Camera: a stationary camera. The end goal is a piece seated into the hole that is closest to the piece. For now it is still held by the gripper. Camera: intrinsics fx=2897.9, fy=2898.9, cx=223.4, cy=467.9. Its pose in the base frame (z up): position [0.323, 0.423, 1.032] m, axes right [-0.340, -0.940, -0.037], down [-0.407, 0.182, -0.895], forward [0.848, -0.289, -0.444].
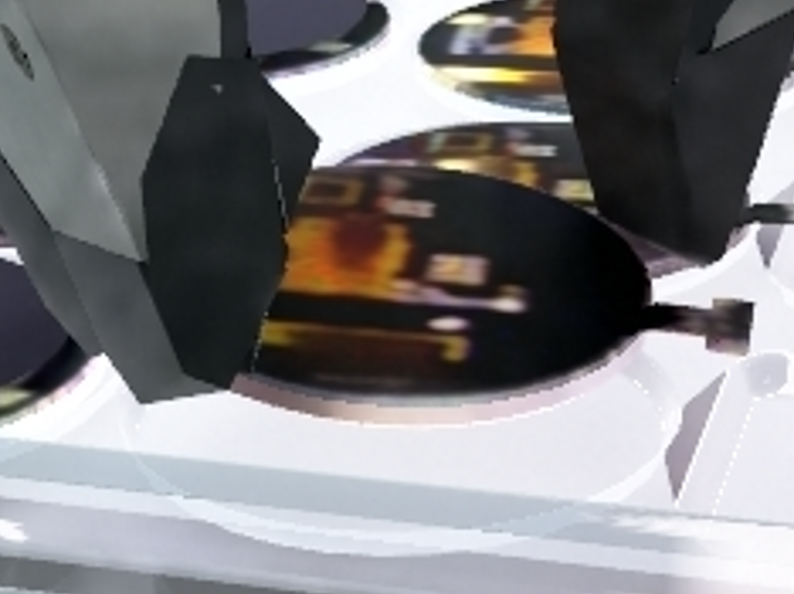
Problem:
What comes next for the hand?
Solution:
Swing the piece's top 3° left and 5° away from the camera, pivoting on its lower end. Shift the piece 6.7 mm toward the camera. Then slide it straight in.

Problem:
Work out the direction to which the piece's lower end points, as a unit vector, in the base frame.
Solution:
[0.10, 0.02, -0.99]

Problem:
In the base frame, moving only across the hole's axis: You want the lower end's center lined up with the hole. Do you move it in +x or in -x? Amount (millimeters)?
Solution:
-x, 6.2 mm

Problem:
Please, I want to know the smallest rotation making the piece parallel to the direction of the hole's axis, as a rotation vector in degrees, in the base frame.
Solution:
[-1, 6, 0]

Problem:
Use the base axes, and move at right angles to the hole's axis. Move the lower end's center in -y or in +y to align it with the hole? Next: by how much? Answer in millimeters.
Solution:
+y, 2.6 mm

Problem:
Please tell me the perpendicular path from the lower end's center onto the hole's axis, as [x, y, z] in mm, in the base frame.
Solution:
[-6.2, 2.6, 0.0]
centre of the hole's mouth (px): [397, 401]
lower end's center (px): [396, 302]
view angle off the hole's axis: 65°
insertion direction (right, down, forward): [0.04, 0.90, 0.44]
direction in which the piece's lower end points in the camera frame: [-0.01, 0.85, 0.52]
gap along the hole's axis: 6.7 mm
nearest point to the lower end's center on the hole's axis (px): [396, 332]
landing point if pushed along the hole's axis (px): [396, 370]
